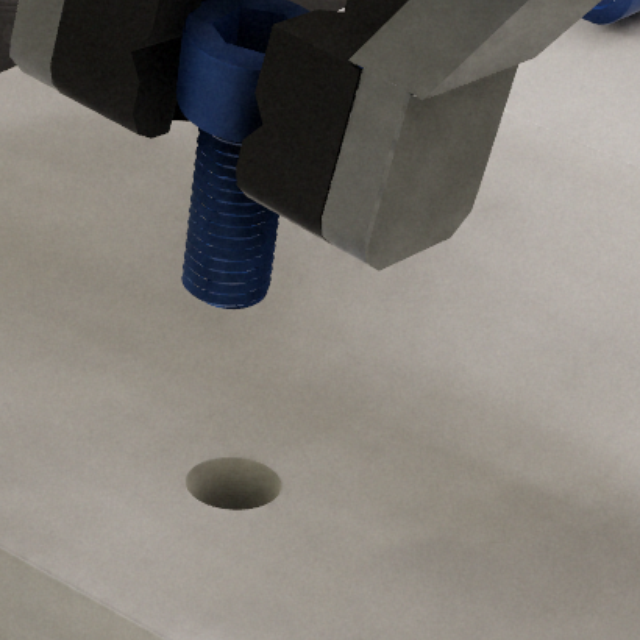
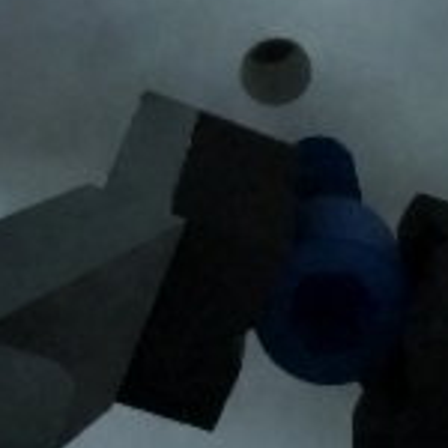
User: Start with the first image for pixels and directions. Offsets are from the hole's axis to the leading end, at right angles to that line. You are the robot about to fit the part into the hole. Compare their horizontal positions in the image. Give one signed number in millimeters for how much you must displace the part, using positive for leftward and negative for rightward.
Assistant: -2 mm
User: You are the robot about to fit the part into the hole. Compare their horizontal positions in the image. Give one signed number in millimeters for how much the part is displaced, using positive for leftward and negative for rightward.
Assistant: +2 mm
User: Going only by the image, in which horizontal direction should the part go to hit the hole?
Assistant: Rightward
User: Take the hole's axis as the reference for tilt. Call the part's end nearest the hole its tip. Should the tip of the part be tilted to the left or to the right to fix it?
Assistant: The tip should be tilted to the right.
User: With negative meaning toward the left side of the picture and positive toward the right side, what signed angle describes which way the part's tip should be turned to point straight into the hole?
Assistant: +3.0°
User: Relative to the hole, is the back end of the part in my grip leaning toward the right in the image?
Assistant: Yes
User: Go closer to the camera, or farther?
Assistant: Closer.
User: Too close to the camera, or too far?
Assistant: Too far.
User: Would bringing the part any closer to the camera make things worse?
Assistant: No
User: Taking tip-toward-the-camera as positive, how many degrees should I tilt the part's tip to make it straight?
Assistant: 6.7 degrees
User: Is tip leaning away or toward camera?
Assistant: away
